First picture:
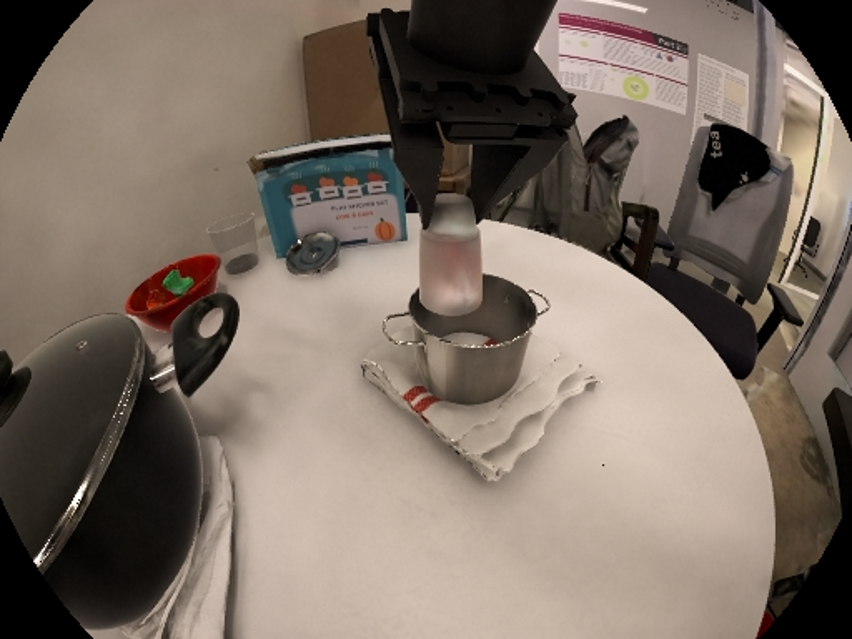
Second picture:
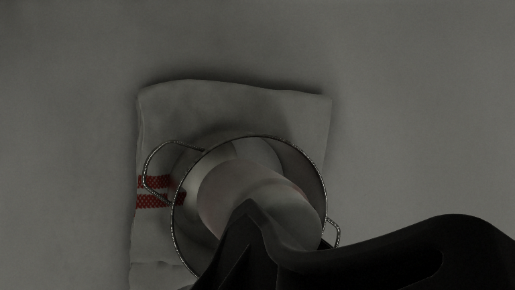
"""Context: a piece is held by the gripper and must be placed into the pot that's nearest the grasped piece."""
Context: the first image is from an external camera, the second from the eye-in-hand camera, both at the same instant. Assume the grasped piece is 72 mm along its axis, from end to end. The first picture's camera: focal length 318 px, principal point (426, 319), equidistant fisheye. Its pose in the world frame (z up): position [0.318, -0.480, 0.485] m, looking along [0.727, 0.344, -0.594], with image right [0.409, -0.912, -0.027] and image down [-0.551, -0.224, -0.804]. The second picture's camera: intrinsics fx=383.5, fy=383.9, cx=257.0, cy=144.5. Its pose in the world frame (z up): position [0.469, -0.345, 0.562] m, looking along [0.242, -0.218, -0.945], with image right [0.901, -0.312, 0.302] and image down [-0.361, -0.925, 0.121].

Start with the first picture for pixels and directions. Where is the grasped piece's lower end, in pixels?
(450, 297)
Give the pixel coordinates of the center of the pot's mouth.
(473, 304)
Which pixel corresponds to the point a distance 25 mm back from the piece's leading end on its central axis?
(451, 266)
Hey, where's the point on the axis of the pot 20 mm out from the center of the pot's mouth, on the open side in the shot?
(474, 280)
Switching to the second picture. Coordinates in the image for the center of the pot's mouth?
(253, 215)
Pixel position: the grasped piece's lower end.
(237, 198)
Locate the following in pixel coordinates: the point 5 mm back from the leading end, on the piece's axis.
(239, 201)
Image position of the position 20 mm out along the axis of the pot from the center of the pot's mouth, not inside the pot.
(264, 226)
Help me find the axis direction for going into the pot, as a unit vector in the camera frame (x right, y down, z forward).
[-0.30, -0.12, 0.95]
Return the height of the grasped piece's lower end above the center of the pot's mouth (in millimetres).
5.8
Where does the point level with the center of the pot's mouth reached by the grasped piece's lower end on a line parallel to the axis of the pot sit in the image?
(234, 195)
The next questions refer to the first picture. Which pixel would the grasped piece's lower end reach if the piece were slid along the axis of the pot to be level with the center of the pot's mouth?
(450, 303)
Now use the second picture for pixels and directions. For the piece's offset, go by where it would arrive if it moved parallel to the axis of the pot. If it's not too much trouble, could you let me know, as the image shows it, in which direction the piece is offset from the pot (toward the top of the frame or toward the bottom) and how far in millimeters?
Toward the top of the frame, 12.5 mm
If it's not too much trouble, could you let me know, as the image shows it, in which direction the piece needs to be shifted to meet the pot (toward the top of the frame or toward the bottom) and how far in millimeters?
Toward the bottom of the frame, 12.5 mm
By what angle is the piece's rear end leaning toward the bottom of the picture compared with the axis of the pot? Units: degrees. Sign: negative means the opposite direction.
+2
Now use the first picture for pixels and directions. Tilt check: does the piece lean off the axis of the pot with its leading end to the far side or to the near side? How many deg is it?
2 degrees to the far side
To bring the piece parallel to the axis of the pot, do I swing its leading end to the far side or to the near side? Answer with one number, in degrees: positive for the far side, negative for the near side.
-2
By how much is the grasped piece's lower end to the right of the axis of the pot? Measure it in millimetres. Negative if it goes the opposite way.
-16.5
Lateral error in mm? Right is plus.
-16.5 mm
